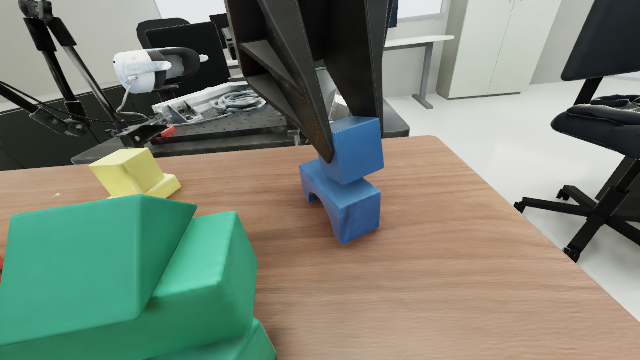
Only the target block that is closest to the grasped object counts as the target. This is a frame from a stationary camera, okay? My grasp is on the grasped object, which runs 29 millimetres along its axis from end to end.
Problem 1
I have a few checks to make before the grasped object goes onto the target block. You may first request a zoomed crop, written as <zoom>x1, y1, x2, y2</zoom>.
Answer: <zoom>250, 70, 480, 300</zoom>
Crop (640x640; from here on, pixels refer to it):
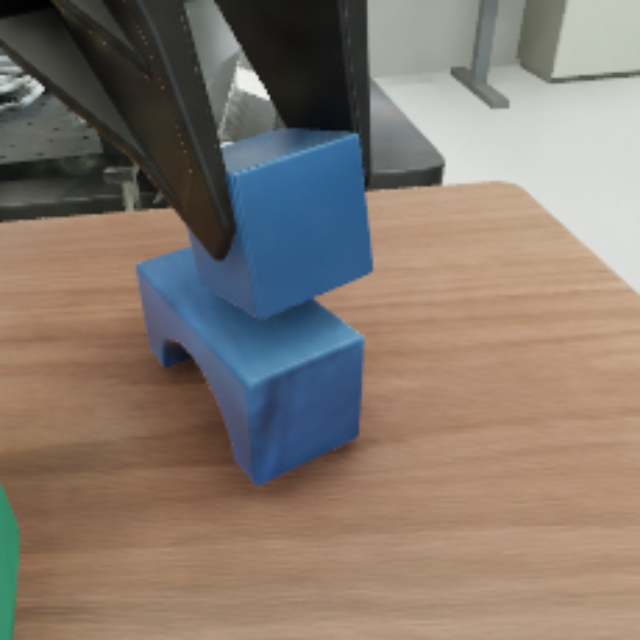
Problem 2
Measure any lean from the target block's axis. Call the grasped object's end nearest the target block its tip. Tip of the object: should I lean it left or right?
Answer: Left.
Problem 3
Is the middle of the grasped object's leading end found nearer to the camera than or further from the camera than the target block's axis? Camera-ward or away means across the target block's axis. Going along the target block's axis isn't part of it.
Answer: Nearer
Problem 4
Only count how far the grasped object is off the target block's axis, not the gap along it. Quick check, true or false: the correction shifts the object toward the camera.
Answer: False
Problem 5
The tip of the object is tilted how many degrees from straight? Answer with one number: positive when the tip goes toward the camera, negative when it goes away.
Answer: +8.5°
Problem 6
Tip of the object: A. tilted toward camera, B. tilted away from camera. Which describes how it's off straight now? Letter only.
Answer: A
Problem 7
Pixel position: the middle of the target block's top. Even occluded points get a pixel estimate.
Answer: [235, 294]
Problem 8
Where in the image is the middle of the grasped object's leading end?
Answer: [282, 279]
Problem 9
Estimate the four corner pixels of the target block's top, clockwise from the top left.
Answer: [132, 262], [226, 232], [368, 335], [248, 386]
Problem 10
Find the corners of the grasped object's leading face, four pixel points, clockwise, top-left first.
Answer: [198, 285], [300, 245], [377, 272], [260, 322]
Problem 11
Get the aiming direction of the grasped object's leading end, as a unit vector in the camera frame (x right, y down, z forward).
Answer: [0.22, 0.89, 0.40]
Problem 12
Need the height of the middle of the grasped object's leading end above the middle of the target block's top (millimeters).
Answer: 6 mm
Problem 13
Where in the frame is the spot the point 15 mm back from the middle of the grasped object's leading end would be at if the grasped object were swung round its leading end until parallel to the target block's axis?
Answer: [280, 217]
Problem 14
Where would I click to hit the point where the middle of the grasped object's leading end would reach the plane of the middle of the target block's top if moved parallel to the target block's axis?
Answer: [283, 303]
